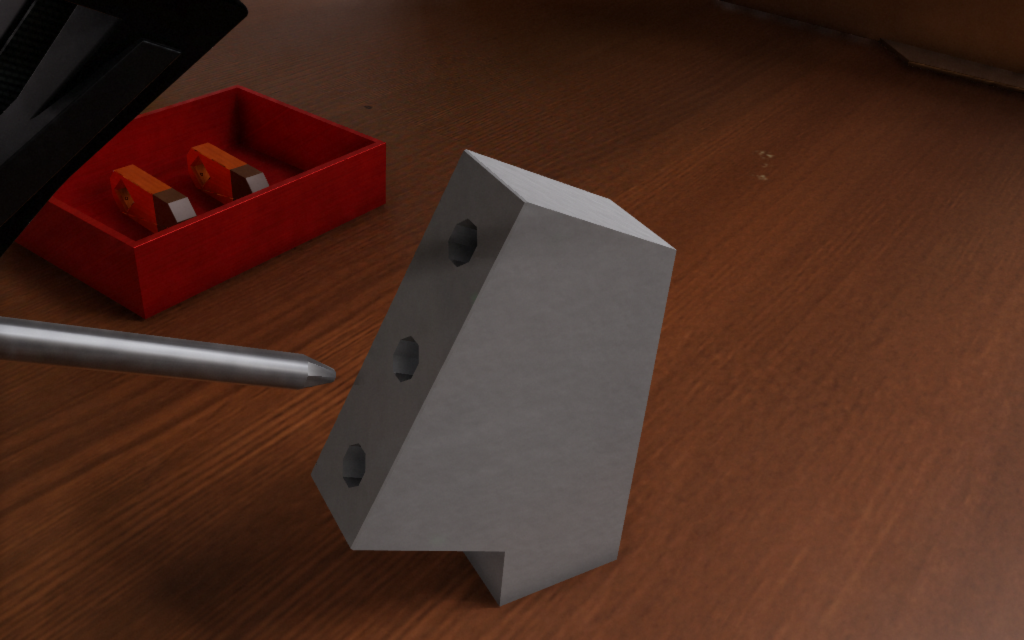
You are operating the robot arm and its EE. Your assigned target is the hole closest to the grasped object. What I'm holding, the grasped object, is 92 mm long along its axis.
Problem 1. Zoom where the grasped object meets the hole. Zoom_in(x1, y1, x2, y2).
zoom_in(150, 210, 480, 540)
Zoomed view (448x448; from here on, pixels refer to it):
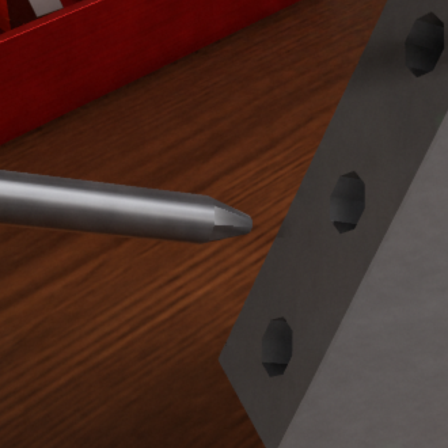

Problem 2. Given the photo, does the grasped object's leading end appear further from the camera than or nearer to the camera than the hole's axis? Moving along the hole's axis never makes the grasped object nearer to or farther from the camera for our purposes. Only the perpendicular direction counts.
Further

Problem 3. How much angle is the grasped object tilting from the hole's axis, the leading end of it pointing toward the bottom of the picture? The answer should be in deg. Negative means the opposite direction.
-1

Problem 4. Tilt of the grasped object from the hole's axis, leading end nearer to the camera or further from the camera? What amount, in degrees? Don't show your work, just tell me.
0°
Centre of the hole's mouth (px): [347, 202]
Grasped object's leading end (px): [249, 225]
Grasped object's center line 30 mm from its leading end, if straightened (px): [50, 197]
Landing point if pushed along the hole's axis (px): [322, 235]
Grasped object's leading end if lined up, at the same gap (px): [273, 190]
